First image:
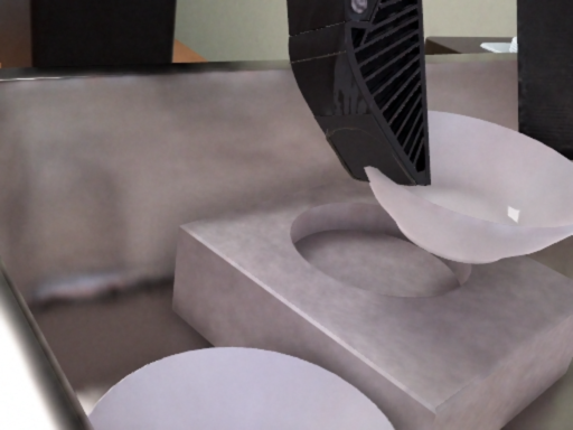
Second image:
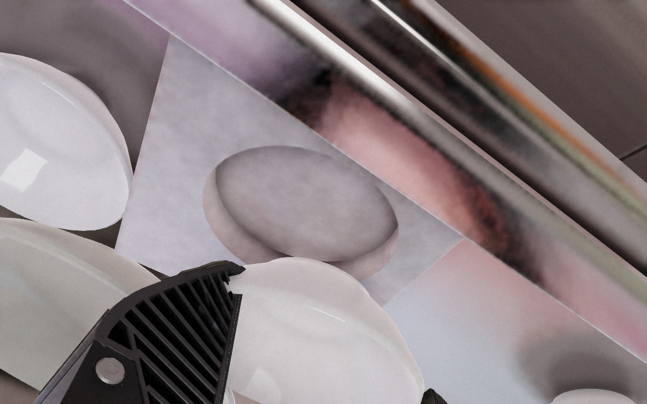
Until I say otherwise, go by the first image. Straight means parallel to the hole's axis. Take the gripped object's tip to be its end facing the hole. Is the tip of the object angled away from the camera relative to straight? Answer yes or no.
yes
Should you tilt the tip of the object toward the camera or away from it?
toward
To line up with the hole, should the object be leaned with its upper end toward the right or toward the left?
Its upper end should be leaned toward the left.
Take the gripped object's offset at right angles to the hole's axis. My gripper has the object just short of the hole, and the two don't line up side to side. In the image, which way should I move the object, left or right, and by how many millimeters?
Left, 19.9 mm
